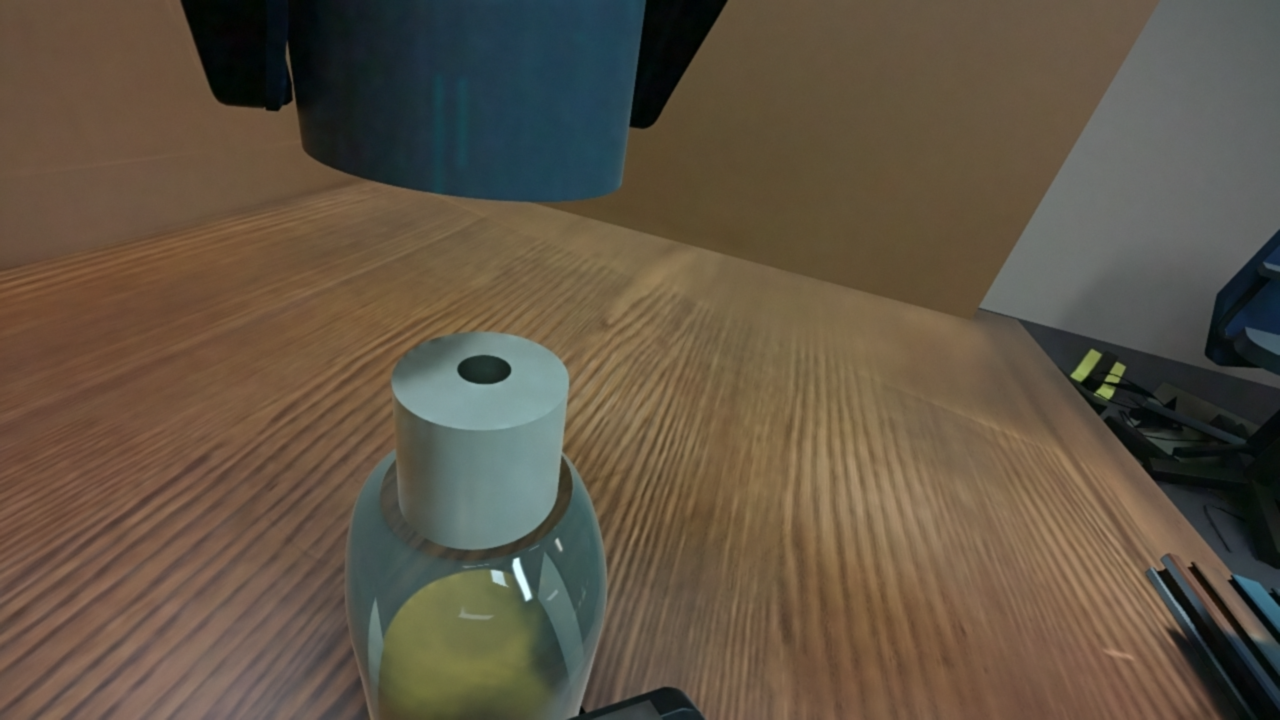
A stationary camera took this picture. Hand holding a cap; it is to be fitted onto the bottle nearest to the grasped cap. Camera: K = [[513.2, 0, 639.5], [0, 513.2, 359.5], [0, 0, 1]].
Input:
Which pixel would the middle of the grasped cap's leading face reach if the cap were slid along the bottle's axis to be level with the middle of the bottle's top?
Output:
(473, 396)

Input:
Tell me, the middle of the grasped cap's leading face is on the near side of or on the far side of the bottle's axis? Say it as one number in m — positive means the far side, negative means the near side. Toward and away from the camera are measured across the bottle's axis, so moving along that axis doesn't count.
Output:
-0.0068

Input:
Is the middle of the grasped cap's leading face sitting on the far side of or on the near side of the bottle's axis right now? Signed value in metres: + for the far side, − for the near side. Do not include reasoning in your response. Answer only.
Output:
-0.0068

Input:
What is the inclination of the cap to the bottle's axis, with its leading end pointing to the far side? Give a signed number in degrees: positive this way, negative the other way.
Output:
-1

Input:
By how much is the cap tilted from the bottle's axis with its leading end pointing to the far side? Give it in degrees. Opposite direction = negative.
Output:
-1

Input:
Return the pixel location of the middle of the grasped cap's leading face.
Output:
(476, 157)

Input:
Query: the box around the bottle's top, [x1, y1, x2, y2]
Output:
[392, 327, 569, 424]

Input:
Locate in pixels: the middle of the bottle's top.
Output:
(484, 369)

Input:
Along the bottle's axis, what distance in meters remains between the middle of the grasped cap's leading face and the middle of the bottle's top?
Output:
0.0328 m

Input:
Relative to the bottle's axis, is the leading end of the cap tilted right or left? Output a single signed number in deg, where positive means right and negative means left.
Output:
0

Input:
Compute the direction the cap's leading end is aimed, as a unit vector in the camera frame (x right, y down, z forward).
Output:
[-0.17, 0.84, 0.51]

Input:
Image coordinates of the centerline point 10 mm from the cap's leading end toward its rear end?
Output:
(477, 52)

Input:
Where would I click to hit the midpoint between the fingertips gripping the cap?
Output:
(472, 109)

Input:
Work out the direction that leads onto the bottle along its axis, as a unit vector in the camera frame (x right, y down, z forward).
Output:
[-0.18, 0.83, 0.52]
